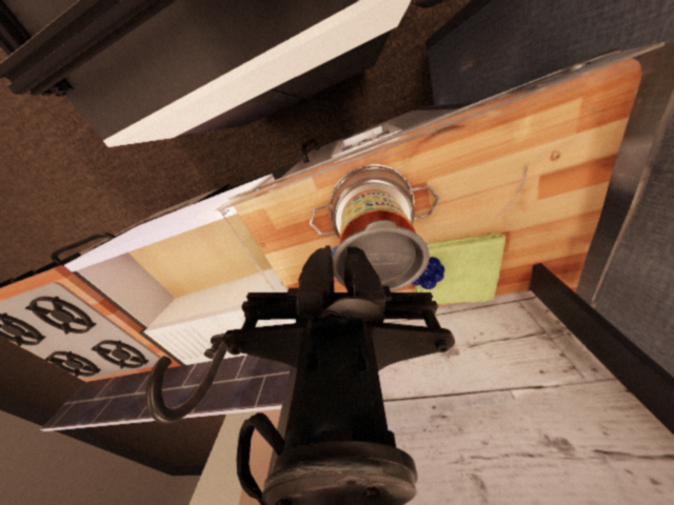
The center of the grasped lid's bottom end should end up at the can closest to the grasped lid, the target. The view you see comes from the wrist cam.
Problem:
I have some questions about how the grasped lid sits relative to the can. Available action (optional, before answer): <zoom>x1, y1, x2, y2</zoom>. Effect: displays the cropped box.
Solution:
<zoom>300, 160, 460, 320</zoom>
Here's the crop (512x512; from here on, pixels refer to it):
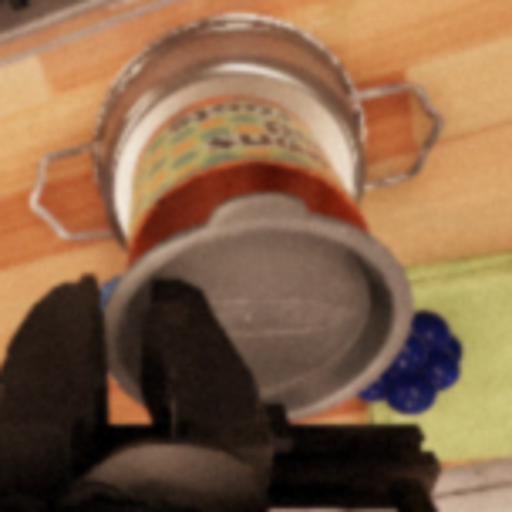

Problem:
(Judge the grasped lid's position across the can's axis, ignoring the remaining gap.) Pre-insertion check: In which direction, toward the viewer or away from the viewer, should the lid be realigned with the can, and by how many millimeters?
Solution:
Away from the viewer, 6.8 mm

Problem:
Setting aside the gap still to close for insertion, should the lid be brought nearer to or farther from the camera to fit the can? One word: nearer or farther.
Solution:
farther

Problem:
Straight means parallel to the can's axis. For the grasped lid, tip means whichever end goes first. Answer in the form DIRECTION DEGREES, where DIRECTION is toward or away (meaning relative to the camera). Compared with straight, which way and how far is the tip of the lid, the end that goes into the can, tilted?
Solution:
toward 11.0

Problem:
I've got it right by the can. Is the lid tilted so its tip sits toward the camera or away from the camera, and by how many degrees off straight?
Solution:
Tip toward the camera, 11.0°
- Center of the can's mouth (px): x=247, y=274
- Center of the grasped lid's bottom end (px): x=248, y=317
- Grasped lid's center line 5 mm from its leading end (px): x=251, y=333
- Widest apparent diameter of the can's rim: 239 px
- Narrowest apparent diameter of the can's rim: 197 px
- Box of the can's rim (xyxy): [129, 163, 366, 366]
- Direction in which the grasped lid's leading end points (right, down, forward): [-0.01, -0.69, 0.72]
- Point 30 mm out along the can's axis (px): x=260, y=344
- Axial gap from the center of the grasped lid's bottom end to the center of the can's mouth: 2.83 cm
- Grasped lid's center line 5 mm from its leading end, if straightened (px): x=250, y=330
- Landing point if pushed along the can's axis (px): x=237, y=253
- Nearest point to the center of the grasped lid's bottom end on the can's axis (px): x=259, y=340
